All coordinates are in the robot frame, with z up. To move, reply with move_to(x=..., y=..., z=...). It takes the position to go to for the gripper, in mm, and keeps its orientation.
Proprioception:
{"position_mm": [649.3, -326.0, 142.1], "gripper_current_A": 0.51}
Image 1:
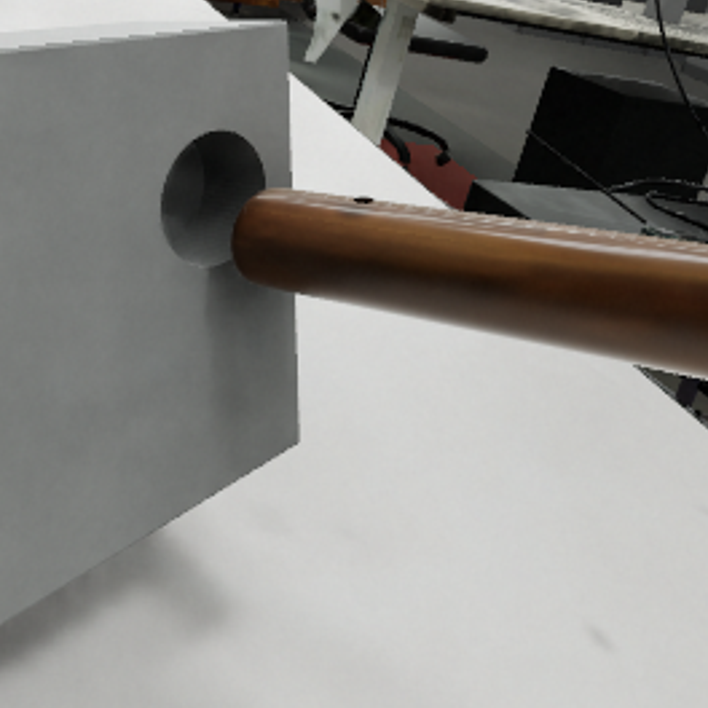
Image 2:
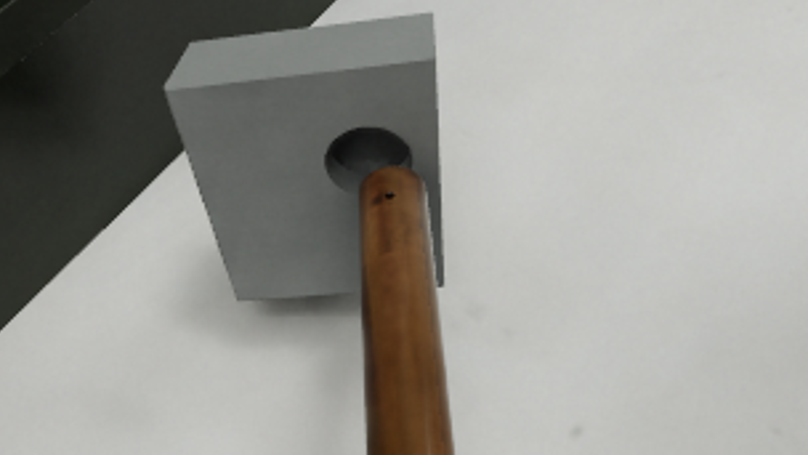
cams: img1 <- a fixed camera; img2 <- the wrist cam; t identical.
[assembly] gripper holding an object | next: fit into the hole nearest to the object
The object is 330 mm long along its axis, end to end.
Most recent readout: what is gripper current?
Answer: 0.51 A

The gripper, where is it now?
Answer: [649.3, -326.0, 142.1]
